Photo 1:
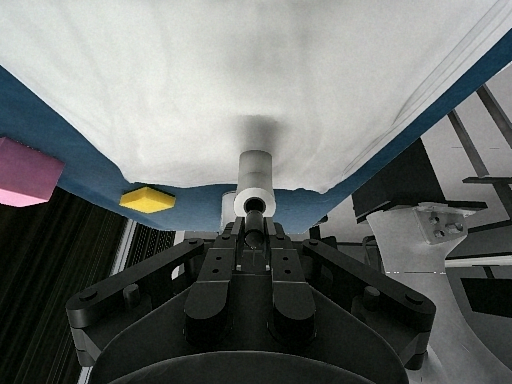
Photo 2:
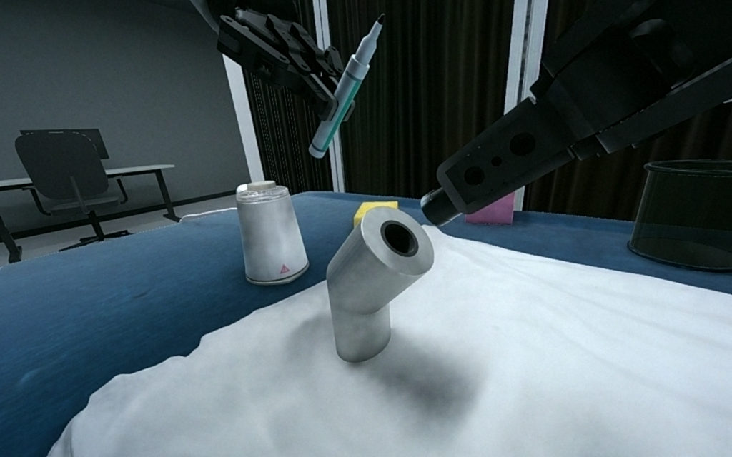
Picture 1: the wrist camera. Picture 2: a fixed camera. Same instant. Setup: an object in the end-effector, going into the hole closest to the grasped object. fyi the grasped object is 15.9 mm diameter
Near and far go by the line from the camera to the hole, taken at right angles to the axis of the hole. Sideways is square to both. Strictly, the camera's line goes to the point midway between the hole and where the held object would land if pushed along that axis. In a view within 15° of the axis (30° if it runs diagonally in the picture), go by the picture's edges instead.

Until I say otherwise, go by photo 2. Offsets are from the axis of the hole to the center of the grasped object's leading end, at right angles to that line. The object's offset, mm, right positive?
2.4 mm
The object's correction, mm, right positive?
-2.4 mm
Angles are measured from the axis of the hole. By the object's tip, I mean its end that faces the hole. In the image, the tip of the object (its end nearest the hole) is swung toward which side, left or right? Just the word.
left
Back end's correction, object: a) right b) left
b
